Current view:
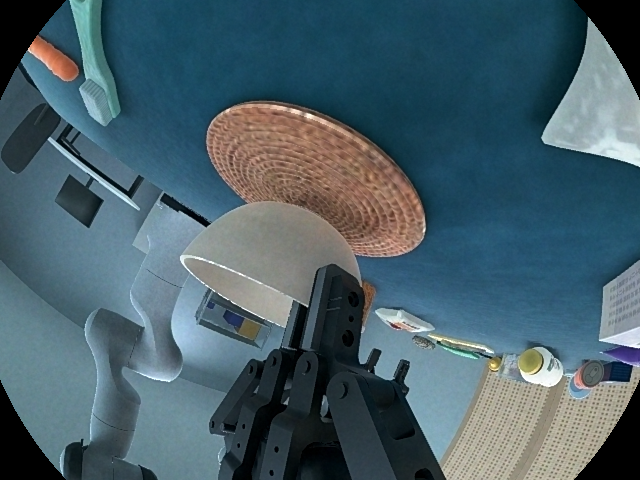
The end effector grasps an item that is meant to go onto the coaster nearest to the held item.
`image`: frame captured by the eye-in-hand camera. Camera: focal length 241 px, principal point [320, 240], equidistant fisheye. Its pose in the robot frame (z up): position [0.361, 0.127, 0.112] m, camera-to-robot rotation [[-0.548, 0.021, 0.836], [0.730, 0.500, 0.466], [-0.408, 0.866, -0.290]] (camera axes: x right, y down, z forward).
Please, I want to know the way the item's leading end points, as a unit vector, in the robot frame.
[0.19, 0.07, -0.98]

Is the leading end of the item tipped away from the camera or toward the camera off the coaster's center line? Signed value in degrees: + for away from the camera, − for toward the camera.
11.8

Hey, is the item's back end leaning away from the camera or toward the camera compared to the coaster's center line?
Toward

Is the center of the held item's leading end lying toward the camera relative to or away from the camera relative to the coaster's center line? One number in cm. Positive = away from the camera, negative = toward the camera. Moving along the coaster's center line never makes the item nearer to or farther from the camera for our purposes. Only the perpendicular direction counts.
1.30

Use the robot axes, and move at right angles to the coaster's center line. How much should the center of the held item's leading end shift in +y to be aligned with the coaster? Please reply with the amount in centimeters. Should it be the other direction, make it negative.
-1.12

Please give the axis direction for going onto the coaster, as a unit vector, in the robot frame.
[0.00, 0.00, -1.00]

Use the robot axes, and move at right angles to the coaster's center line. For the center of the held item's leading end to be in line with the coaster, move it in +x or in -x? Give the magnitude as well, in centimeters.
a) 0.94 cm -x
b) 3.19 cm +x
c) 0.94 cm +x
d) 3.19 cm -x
a

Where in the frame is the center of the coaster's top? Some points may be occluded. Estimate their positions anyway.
[304, 203]

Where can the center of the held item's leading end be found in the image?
[302, 228]

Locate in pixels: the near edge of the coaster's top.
[339, 130]

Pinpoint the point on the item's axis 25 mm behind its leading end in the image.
[288, 257]

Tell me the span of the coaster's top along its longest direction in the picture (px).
240

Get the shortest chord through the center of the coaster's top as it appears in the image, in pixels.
110

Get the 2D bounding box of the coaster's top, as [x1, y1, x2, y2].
[205, 107, 422, 257]

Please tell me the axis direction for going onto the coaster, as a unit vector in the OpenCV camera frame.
[0.41, -0.87, 0.29]

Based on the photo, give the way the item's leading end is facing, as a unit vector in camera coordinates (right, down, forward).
[0.35, -0.81, 0.48]

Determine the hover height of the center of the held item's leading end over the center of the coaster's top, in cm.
1.23

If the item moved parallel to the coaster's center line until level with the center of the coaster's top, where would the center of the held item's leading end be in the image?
[309, 213]
